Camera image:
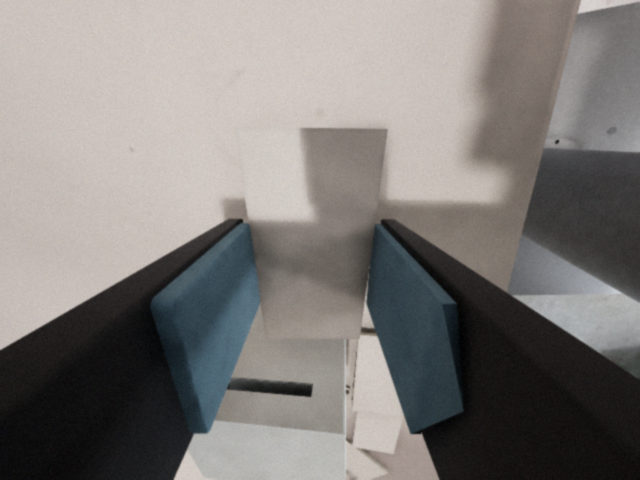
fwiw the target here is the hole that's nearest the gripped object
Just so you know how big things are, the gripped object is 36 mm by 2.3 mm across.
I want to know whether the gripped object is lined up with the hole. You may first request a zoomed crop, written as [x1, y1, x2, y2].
[160, 100, 520, 460]
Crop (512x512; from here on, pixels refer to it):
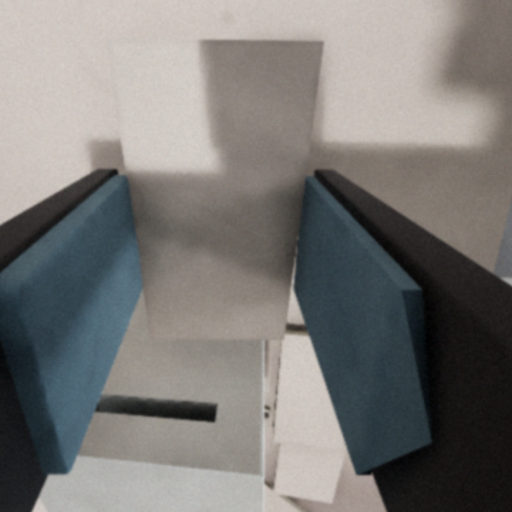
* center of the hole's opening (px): (151, 407)
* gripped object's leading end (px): (217, 336)
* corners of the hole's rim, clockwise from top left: (93, 393), (217, 403), (215, 422), (84, 410)
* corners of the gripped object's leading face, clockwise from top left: (152, 332), (282, 332), (284, 339), (150, 340)
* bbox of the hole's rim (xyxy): [84, 393, 217, 422]
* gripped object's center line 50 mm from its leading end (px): (216, 163)
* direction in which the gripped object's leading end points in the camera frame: [-0.01, 0.89, 0.45]
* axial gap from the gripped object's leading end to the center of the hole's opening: 2.4 cm
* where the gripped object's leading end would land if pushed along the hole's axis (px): (222, 393)
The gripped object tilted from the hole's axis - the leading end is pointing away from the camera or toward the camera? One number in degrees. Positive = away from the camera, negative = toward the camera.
3
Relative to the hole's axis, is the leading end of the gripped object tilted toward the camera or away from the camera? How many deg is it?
away, 3°
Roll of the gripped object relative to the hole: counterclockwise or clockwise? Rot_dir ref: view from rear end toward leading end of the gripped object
counterclockwise
